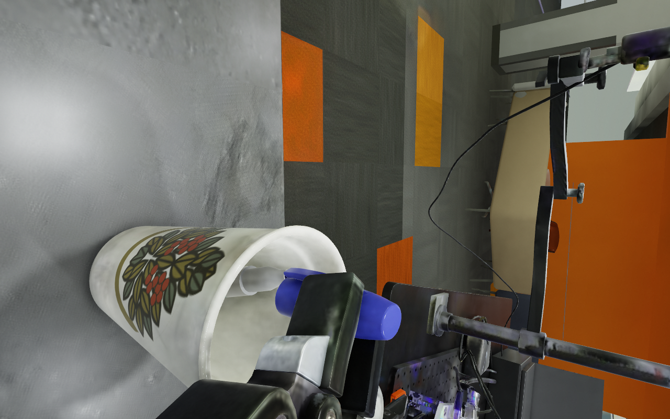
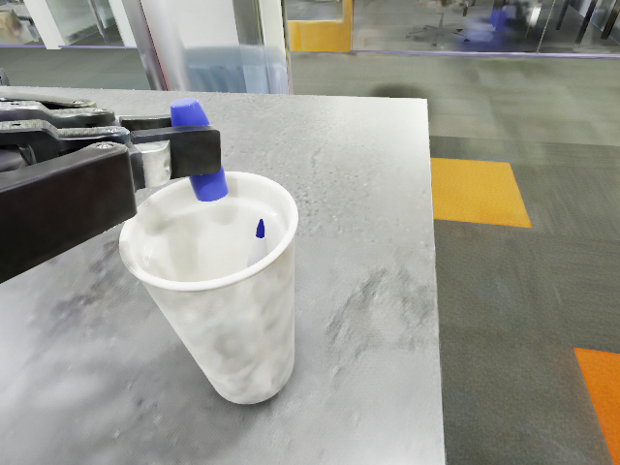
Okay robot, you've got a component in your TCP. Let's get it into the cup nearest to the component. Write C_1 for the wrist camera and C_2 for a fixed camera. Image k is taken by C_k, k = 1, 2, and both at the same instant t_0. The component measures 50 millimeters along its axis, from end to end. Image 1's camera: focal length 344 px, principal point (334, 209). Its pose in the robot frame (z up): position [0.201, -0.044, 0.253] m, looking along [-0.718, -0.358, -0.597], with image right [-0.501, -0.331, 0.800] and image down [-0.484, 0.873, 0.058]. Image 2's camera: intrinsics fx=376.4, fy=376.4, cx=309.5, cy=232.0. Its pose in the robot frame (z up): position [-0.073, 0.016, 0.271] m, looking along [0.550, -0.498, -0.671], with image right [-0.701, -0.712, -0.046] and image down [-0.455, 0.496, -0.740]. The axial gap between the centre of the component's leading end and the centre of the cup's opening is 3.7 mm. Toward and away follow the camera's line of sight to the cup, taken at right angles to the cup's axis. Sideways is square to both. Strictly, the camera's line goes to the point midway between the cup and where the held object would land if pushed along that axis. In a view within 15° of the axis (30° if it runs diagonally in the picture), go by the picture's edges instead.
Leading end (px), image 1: (291, 295)
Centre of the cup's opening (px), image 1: (293, 326)
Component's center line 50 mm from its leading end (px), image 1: (392, 322)
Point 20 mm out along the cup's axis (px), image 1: (328, 338)
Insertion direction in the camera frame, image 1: [-0.80, -0.06, 0.60]
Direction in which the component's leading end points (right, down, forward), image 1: [-0.76, -0.02, 0.65]
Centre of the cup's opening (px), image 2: (210, 218)
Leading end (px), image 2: (212, 193)
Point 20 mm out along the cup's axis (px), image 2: (200, 187)
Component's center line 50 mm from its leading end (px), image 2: (183, 102)
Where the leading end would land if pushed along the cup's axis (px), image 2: (213, 198)
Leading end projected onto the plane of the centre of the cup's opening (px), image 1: (285, 293)

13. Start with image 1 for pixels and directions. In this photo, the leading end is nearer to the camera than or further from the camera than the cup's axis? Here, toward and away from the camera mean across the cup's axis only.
Nearer

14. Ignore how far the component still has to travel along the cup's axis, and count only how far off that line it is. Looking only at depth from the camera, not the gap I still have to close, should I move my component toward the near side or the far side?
Toward the far side.

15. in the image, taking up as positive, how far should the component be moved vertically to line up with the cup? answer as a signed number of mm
-12 mm

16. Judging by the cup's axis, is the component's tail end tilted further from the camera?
No

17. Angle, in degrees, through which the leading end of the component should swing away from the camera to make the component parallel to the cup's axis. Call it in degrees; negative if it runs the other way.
-4
